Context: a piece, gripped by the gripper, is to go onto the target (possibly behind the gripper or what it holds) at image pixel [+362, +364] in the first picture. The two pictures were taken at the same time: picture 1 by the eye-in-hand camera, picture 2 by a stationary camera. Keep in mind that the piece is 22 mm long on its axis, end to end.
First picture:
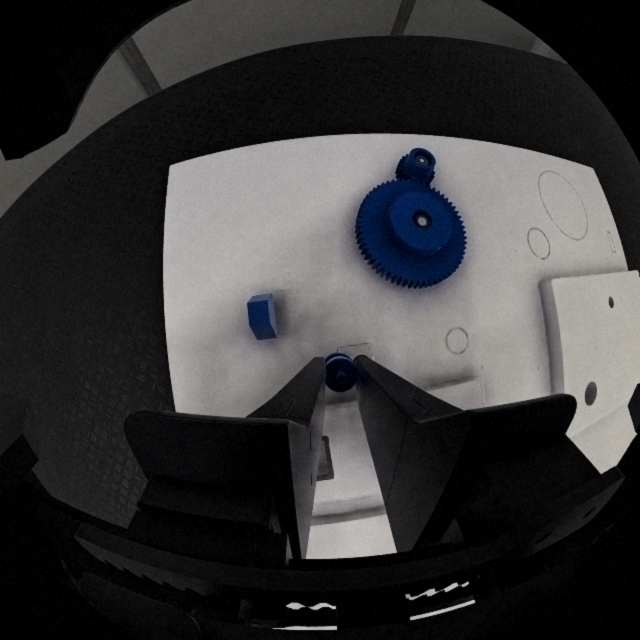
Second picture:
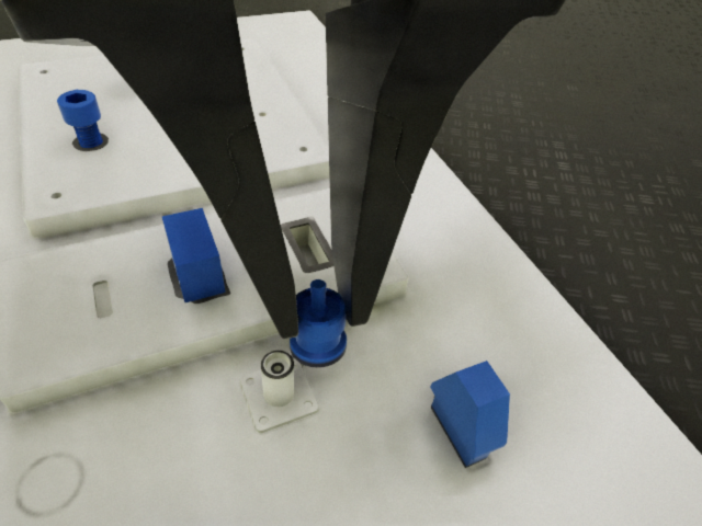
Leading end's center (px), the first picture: (337, 368)
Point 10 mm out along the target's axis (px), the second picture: (276, 341)
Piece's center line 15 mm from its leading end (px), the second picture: (318, 305)
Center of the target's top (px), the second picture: (277, 363)
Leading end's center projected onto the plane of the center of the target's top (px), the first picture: (337, 368)
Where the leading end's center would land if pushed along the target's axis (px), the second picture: (318, 349)
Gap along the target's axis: 0.002 m
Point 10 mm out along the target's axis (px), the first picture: (365, 365)
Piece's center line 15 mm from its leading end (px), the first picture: (340, 375)
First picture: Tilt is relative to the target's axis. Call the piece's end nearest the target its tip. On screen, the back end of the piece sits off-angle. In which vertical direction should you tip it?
Up
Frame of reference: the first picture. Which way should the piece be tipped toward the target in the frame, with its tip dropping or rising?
dropping
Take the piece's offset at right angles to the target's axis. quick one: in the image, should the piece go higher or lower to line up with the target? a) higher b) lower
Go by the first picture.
a
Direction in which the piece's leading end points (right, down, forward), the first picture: [-0.02, -0.01, 1.00]
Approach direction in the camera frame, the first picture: [-0.01, 0.10, 0.99]
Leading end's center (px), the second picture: (318, 345)
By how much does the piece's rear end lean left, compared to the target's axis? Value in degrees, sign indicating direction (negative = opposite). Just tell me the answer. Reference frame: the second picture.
1.5
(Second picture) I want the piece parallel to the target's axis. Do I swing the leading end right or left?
Left
